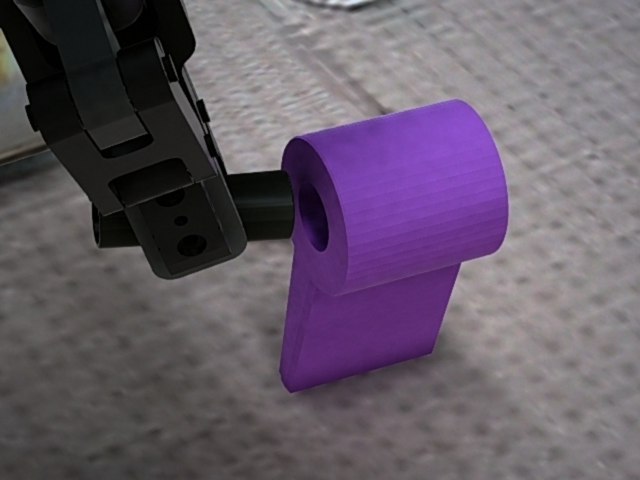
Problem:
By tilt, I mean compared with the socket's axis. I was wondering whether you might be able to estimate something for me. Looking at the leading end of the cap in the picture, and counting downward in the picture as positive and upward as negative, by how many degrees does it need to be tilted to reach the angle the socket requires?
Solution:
-9°
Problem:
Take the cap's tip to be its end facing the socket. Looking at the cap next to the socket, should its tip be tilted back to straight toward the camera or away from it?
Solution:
Its tip should be tilted back away from the camera.
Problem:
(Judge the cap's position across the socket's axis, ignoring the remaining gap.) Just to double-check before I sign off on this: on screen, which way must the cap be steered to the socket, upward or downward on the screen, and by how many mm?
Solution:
Downward, 4.1 mm
